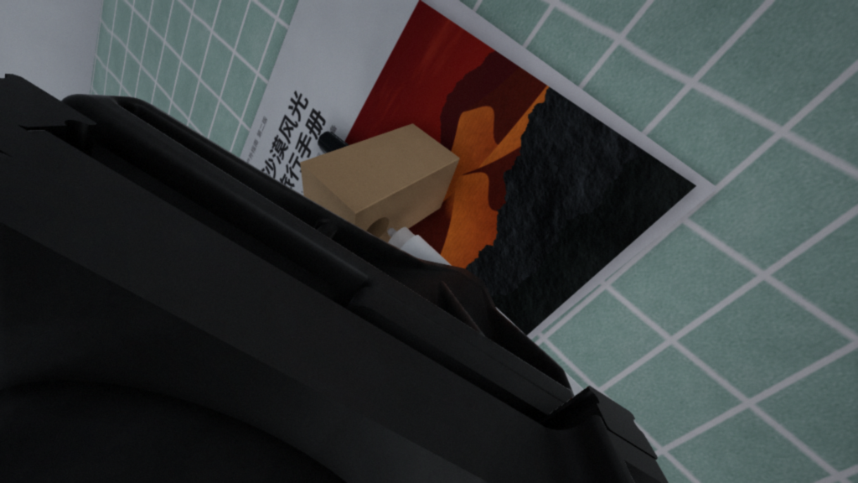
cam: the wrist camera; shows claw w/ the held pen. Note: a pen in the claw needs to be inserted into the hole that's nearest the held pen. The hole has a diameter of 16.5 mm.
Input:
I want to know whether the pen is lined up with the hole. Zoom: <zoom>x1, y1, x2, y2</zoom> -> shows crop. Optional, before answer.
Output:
<zoom>350, 180, 450, 280</zoom>
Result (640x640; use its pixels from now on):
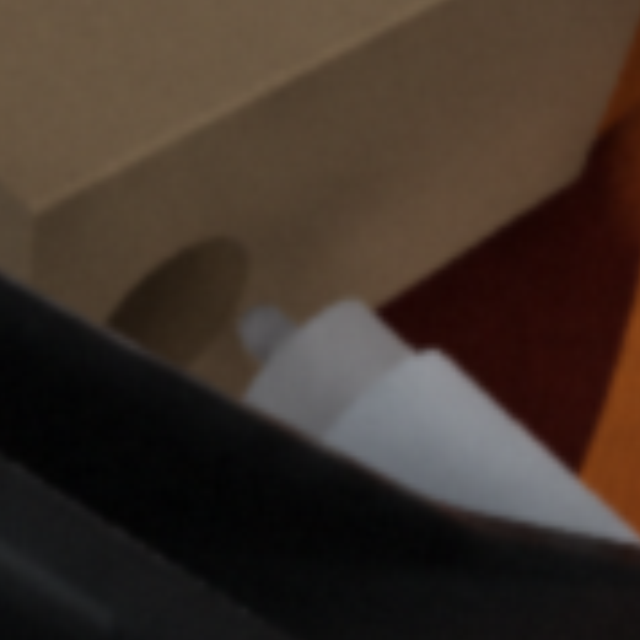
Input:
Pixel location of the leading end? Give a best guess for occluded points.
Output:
[245, 312]
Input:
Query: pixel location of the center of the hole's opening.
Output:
[167, 324]
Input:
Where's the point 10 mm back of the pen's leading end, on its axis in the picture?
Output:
[338, 400]
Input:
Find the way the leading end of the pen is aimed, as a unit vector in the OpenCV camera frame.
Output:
[-0.72, -0.66, 0.22]
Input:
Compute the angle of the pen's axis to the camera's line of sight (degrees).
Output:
70
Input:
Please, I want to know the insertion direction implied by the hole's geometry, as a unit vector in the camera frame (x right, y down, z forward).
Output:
[-0.72, -0.63, 0.28]
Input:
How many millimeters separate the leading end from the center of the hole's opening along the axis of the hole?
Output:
3.2 mm
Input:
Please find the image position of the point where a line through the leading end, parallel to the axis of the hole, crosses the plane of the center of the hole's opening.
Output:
[217, 286]
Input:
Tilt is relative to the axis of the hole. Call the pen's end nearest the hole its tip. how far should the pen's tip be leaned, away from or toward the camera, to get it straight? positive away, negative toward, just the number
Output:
+4°
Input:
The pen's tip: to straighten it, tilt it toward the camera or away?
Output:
Away, by 4°.
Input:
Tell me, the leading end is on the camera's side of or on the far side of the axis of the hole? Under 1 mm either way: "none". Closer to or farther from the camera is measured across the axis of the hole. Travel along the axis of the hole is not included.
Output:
far side
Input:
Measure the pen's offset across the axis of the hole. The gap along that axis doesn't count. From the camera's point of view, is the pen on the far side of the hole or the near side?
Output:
The far side
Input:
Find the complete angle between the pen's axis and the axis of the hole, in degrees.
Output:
4
